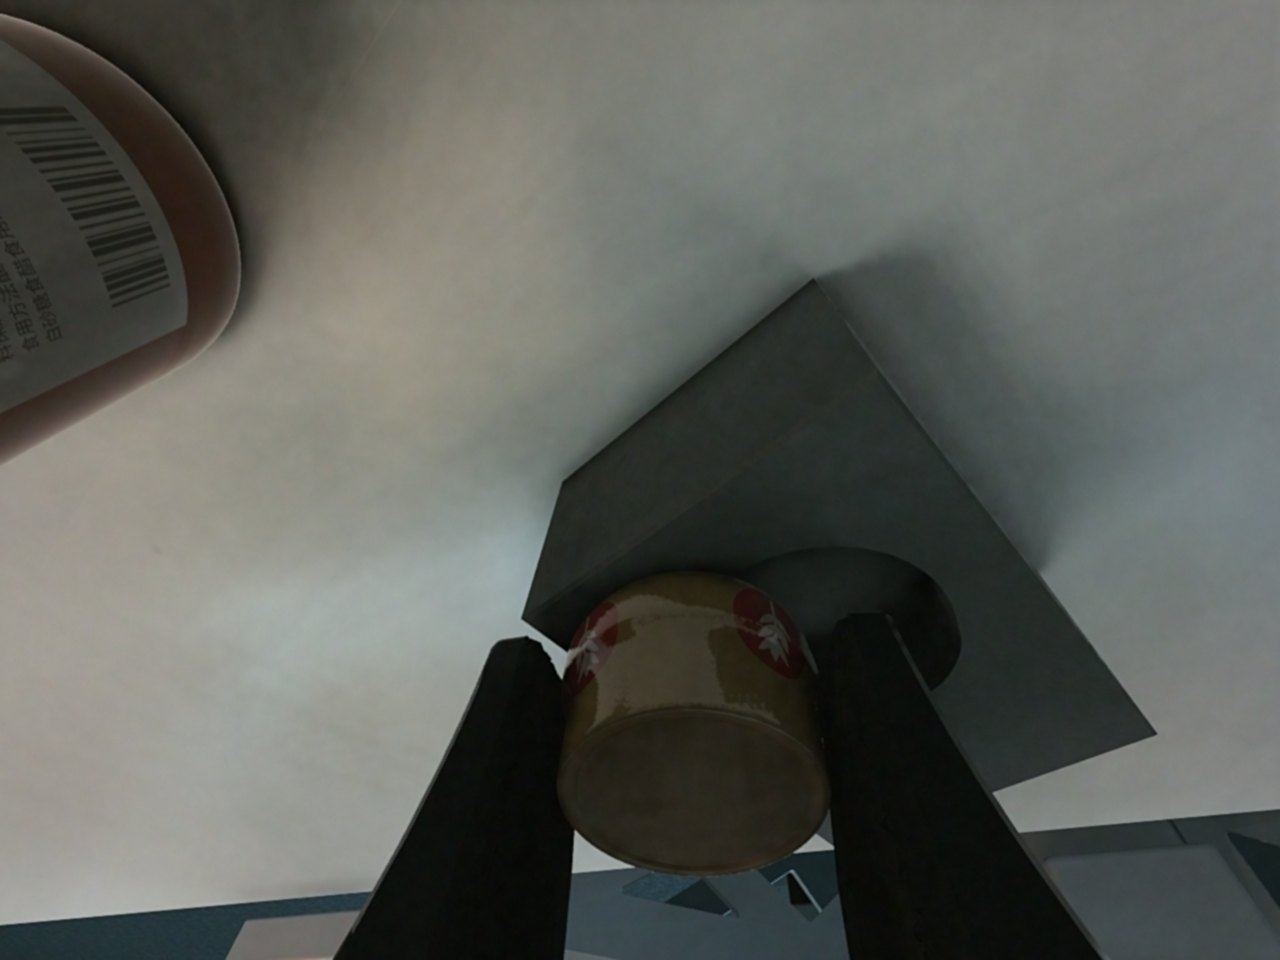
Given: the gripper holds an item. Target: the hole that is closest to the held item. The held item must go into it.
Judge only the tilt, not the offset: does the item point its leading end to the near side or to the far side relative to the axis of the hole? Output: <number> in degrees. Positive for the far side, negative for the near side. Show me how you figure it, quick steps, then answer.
If it were straight, the item would be seen about 50° from end-on
It's seen about 46° from end-on
Its back end leans 50 - 46 = 4° to the near side, so its leading end points to the far side
=> +4
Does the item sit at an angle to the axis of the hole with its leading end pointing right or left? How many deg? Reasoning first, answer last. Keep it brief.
Leading end at (689, 666)
20 mm back along its center line: (691, 791)
If it were straight, that would be at (691, 798)
The difference has a component of 1.7 px right
At about 8.27 px/mm, that's 1.7 / 8.27 = 0.2 mm
Its back end leans asin(0.2 / 20) = 1° that way, so its leading end points left
=> Left, 1 degree
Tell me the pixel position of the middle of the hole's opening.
(816, 654)
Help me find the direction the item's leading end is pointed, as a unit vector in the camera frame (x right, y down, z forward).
[0.06, -0.48, 0.88]
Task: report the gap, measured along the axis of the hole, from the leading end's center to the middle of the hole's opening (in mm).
1.5 mm
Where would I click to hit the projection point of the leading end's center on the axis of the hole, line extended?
(818, 662)
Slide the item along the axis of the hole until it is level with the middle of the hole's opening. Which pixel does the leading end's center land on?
(689, 658)
